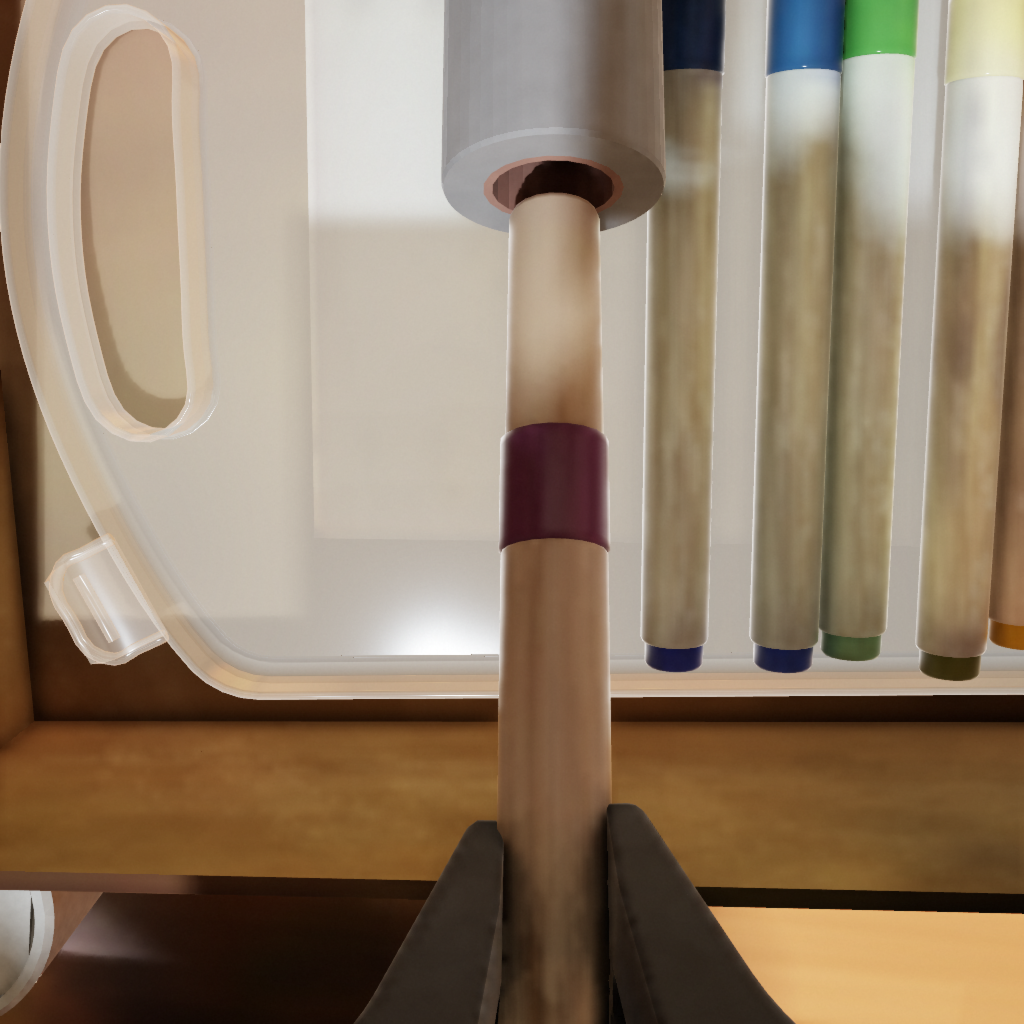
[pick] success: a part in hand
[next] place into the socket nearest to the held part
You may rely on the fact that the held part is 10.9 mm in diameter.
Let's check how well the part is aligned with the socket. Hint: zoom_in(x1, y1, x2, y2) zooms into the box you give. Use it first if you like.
zoom_in(360, 170, 850, 660)
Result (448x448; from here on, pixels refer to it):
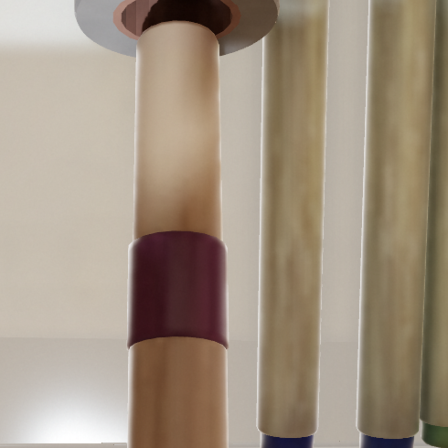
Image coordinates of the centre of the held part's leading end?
[177, 40]
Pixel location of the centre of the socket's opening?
[176, 18]
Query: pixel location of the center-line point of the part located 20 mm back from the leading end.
[177, 195]
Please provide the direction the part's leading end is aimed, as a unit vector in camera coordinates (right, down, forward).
[0.01, -0.95, 0.30]
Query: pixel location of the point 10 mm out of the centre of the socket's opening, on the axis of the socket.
[176, 97]
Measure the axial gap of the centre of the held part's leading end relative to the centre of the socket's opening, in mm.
3.1
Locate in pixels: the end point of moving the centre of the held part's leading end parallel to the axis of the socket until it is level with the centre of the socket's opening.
[177, 15]
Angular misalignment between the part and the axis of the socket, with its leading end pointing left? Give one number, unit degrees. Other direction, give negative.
0
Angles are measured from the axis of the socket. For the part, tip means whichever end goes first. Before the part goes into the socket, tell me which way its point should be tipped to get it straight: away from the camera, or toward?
Toward
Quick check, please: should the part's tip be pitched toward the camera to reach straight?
Yes
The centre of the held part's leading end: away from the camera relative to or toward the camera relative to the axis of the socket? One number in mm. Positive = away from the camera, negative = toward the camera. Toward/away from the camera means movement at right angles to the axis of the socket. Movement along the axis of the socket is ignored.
-0.7
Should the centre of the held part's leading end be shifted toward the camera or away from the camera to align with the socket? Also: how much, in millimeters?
0.7 mm away
